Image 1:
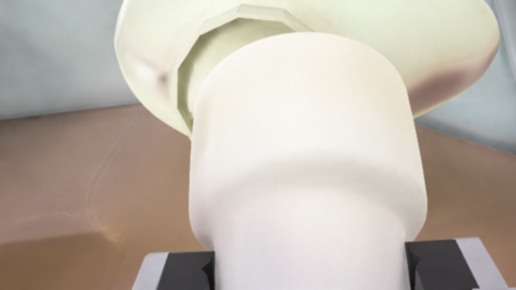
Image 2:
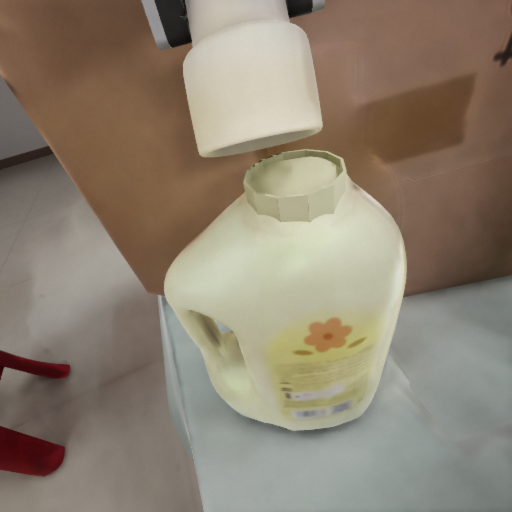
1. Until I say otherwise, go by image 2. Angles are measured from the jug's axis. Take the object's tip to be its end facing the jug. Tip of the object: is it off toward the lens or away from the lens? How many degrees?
Toward the lens, 24°
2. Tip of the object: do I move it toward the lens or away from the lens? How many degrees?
Away from the lens, 24°
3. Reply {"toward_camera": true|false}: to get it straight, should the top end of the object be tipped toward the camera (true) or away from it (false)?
{"toward_camera": true}
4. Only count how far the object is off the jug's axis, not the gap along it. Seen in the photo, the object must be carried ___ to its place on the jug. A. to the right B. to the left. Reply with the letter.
A
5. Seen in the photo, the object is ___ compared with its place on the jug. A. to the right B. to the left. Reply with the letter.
B
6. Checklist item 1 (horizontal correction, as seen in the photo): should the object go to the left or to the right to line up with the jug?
Right
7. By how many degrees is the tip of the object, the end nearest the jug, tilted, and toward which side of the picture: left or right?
2° to the right
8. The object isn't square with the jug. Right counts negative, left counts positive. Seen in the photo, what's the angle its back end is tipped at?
2°
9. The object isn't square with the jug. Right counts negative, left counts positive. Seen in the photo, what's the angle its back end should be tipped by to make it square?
-2°
